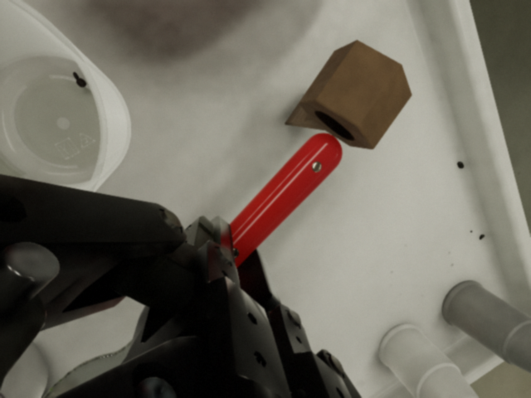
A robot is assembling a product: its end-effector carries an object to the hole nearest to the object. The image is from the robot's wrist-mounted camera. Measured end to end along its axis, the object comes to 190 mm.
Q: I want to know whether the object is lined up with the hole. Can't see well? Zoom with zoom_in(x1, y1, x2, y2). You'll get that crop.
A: zoom_in(220, 80, 440, 300)
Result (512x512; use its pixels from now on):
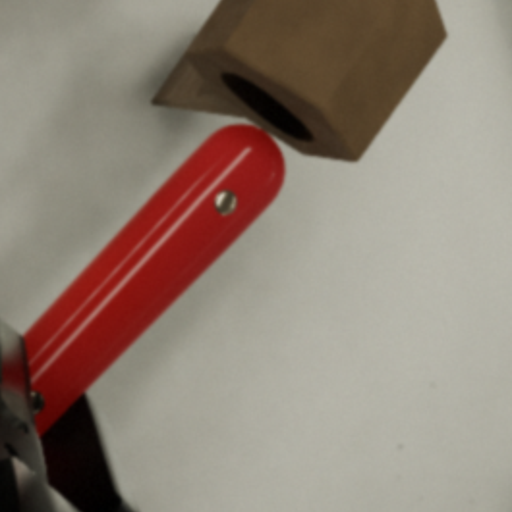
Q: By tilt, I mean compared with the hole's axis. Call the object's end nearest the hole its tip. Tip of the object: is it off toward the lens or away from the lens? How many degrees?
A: Away from the lens, 11°
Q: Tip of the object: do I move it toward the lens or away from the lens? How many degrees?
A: Toward the lens, 11°
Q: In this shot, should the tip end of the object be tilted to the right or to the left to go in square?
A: It should be tilted to the left.
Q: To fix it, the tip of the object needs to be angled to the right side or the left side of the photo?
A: It needs to be angled to the left side.
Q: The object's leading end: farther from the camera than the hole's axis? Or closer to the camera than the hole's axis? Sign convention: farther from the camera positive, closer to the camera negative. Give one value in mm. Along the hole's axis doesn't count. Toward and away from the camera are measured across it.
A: 5
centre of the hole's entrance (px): (267, 108)
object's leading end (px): (270, 139)
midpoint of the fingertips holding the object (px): (6, 402)
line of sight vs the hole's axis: 76 degrees
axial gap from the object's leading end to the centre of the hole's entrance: 3 mm
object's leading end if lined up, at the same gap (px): (256, 123)
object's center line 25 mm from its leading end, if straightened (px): (193, 247)
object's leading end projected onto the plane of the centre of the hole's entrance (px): (280, 124)
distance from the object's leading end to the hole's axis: 6 mm
